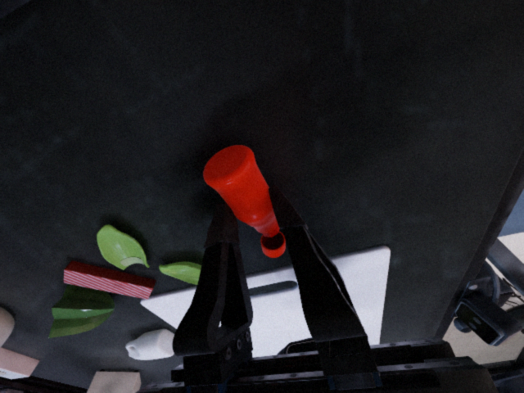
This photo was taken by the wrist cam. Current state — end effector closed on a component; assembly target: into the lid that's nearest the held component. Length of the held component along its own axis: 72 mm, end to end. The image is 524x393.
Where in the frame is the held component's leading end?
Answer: (270, 228)
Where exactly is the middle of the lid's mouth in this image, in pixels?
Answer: (272, 239)
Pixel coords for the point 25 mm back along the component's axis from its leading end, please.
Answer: (258, 210)
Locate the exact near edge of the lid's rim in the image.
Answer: (273, 249)
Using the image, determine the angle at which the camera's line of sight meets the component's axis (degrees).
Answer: 37
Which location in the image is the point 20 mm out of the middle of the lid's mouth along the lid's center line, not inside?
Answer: (271, 224)
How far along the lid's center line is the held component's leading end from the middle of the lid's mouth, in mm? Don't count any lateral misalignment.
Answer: 13.3 mm
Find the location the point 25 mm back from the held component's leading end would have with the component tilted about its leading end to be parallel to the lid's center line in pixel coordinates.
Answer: (268, 206)
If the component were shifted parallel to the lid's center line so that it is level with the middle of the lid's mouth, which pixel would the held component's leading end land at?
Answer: (271, 238)
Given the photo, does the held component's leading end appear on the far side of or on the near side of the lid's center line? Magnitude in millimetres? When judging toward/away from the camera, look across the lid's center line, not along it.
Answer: 1.4 mm to the far side
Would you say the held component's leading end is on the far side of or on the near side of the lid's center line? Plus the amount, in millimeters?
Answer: 1.4 mm to the far side
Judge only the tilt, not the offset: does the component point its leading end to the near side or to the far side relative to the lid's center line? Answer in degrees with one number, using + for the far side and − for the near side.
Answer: 3
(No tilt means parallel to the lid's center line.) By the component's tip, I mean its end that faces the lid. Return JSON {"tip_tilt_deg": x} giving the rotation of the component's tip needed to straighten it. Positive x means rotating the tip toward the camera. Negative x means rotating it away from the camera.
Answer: {"tip_tilt_deg": 3}
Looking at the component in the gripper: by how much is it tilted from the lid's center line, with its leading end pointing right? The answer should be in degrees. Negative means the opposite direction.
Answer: 16
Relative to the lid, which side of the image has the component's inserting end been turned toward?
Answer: Right
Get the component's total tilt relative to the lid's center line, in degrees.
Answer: 16
